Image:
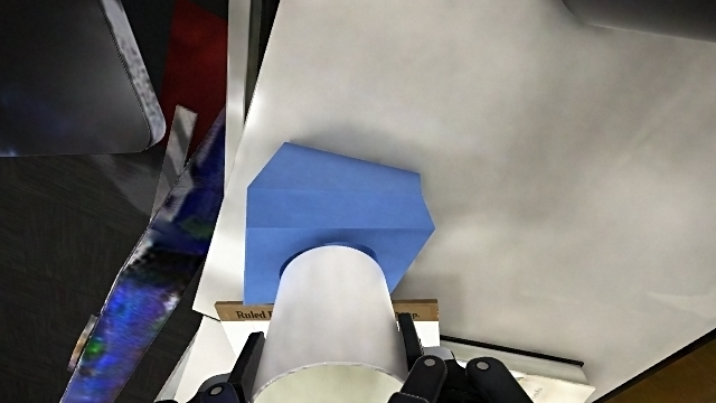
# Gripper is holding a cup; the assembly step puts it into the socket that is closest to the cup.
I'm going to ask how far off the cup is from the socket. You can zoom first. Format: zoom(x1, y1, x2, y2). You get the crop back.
zoom(160, 53, 510, 403)
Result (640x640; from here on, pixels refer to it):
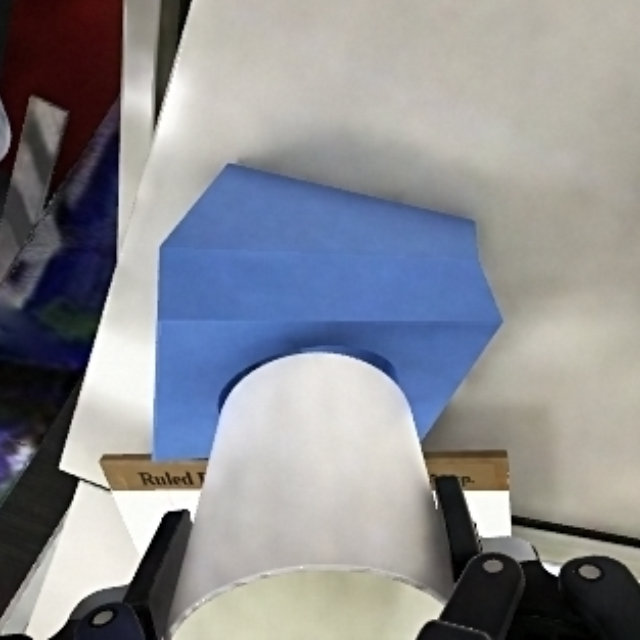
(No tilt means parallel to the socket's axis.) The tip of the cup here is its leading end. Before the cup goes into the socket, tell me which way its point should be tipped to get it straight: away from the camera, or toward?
Toward
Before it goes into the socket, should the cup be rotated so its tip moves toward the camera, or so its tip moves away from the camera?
It should be rotated so its tip moves toward the camera.
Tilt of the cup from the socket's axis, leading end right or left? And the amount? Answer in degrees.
Right, 6°
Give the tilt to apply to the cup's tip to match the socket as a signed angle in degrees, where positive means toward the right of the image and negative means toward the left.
-6°
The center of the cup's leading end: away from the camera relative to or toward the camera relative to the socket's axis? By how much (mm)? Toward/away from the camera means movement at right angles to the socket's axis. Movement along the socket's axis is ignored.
Toward, 16 mm
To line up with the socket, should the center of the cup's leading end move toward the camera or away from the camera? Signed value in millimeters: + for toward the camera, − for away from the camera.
-16
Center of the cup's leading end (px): (316, 428)
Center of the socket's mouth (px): (310, 397)
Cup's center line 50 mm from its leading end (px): (317, 556)
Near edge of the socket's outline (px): (302, 348)
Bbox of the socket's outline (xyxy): [218, 345, 398, 439]
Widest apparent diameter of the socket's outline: 183 px
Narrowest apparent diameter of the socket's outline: 90 px
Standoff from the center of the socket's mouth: 21 mm
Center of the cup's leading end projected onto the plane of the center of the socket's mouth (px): (308, 376)
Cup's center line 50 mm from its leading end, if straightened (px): (340, 584)
